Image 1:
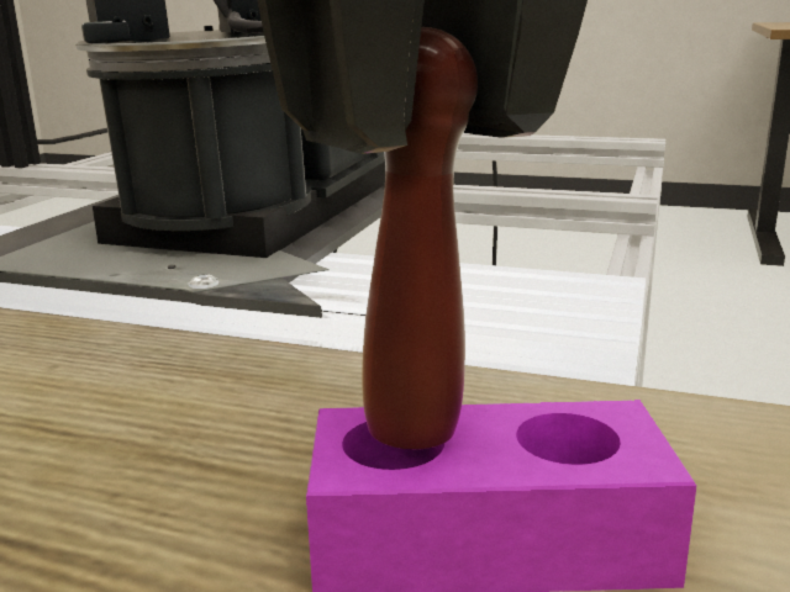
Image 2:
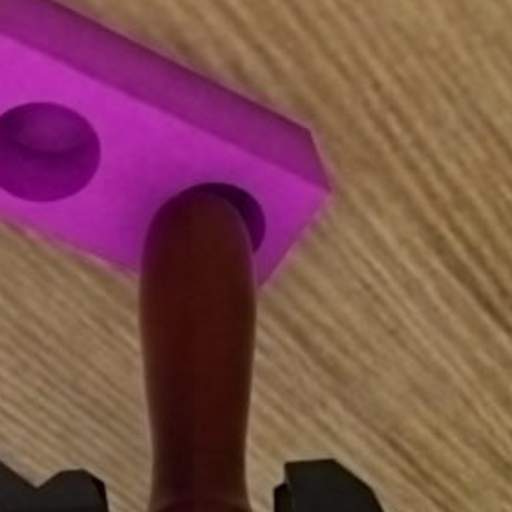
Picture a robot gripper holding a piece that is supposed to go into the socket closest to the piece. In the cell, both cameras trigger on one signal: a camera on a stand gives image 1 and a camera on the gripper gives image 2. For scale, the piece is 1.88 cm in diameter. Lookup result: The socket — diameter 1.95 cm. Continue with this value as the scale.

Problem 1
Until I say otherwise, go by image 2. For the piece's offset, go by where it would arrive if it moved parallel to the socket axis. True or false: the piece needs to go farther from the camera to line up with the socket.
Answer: True

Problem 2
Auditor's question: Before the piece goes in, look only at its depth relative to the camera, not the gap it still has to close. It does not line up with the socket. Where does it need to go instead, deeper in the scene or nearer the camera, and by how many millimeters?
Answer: Deeper in the scene, 2 mm

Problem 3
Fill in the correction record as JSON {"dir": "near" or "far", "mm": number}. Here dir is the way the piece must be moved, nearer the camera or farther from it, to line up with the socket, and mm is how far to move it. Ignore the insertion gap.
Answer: {"dir": "far", "mm": 2}

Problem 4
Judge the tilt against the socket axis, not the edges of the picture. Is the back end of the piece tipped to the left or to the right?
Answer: left

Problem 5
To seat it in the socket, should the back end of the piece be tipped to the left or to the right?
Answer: right

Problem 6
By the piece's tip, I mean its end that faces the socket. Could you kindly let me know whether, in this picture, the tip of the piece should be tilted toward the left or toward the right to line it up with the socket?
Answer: The tip should be tilted toward the left.

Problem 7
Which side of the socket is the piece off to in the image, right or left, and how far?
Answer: Left, 3 mm

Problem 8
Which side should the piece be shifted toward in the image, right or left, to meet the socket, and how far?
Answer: Right, 3 mm

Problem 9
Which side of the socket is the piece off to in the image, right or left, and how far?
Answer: Left, 3 mm
